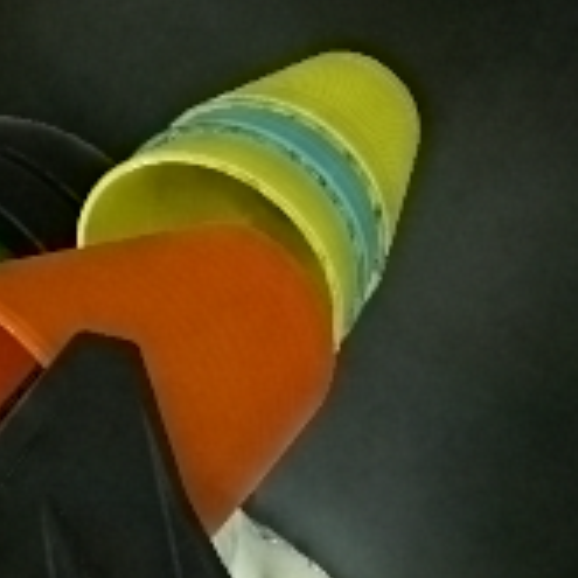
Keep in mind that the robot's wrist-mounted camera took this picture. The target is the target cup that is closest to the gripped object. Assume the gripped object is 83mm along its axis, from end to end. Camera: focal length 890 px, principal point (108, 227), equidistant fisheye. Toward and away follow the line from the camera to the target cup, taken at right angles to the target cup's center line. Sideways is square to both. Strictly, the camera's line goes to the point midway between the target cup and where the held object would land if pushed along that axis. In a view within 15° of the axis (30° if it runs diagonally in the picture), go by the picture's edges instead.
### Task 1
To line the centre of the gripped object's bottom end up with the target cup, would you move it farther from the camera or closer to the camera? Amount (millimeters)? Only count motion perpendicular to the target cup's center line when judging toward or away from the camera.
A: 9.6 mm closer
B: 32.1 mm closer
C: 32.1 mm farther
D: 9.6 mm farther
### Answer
D
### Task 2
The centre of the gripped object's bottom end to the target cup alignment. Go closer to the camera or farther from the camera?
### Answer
Farther
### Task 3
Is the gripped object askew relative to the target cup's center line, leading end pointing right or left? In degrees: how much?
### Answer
Right, 13.5°
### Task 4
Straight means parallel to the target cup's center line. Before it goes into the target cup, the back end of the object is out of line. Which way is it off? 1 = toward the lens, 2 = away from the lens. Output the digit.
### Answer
1
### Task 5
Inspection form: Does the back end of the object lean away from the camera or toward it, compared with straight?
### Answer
The back end leans 2.5° toward the camera.
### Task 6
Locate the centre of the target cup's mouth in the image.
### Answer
(200, 290)
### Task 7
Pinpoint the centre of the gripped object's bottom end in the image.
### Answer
(240, 328)
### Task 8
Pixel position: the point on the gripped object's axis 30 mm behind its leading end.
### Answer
(162, 375)
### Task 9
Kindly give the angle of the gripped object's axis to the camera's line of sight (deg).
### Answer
42.0°
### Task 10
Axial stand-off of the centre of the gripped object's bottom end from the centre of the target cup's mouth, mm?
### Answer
11.5 mm
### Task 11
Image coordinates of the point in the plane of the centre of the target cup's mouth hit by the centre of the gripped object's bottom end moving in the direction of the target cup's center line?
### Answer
(259, 304)
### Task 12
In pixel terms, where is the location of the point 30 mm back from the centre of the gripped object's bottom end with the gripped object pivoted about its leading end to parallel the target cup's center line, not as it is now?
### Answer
(182, 401)
